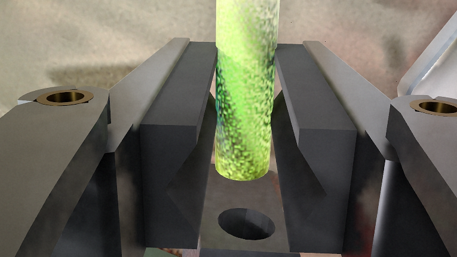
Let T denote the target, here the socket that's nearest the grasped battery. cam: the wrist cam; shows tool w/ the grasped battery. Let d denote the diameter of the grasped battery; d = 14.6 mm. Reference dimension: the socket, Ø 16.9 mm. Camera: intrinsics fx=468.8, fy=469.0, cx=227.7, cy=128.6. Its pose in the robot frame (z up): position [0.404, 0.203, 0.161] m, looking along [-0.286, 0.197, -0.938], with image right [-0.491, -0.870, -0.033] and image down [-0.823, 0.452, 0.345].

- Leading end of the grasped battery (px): (241, 168)
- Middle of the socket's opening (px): (246, 223)
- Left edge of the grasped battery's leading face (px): (215, 166)
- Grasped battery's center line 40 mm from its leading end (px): (247, 20)
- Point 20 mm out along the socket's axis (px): (257, 161)
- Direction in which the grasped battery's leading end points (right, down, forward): [-0.02, 0.91, 0.42]
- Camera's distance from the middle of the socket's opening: 13.9 cm
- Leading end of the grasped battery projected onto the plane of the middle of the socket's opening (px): (232, 225)
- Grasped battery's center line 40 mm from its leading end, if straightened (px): (266, 20)
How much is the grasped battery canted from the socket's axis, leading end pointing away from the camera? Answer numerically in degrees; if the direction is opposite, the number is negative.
4.9
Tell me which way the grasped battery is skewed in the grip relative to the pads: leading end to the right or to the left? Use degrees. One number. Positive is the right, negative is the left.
0.0
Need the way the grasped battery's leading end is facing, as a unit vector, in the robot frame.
[-0.86, 0.51, -0.08]
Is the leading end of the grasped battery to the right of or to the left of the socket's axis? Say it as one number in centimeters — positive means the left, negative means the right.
0.39
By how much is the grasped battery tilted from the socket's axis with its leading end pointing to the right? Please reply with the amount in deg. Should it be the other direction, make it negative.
6.5
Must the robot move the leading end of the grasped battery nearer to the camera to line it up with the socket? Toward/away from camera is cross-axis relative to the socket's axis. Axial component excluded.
No
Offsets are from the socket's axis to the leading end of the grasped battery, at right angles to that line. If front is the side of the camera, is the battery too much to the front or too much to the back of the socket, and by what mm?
Too much to the front, 2.7 mm.
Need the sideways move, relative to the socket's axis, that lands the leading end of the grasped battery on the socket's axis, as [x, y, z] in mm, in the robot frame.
[-2.5, -3.3, -2.4]
